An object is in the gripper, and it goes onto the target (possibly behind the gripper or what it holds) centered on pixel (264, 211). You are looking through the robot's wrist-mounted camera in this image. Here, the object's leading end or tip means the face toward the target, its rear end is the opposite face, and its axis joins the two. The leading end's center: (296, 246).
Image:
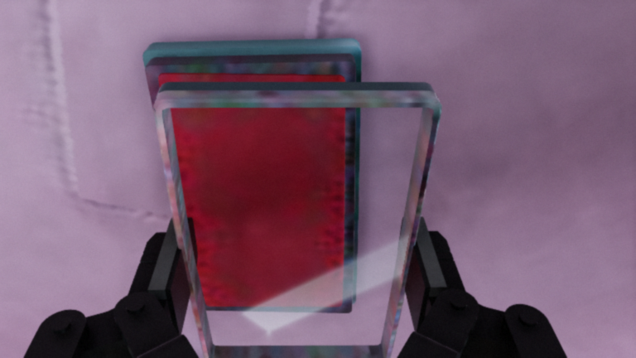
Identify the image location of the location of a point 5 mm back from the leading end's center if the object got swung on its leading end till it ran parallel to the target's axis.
(296, 256)
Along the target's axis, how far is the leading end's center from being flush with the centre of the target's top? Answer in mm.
23.9 mm
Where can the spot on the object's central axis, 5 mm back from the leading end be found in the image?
(297, 256)
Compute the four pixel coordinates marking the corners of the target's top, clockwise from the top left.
(138, 65), (357, 61), (353, 315), (199, 315)
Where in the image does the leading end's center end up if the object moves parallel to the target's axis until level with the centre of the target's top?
(300, 205)
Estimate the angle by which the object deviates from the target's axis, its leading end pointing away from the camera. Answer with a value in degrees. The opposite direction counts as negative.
-4
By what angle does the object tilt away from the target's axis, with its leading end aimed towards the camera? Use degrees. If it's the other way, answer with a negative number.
4
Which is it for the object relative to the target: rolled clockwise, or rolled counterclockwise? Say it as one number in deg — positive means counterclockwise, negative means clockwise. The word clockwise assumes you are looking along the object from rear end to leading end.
-3
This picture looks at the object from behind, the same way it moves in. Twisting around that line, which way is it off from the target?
Clockwise.
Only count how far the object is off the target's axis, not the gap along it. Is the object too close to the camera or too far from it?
Too close
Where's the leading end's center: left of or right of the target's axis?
right
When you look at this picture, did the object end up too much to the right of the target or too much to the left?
right
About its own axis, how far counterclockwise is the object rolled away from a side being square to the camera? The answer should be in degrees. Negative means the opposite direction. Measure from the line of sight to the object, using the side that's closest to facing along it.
0
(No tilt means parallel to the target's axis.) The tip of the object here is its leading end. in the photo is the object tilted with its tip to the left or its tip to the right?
left
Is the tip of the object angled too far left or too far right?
Too far left
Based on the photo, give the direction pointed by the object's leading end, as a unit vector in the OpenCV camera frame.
[-0.04, -0.62, 0.78]
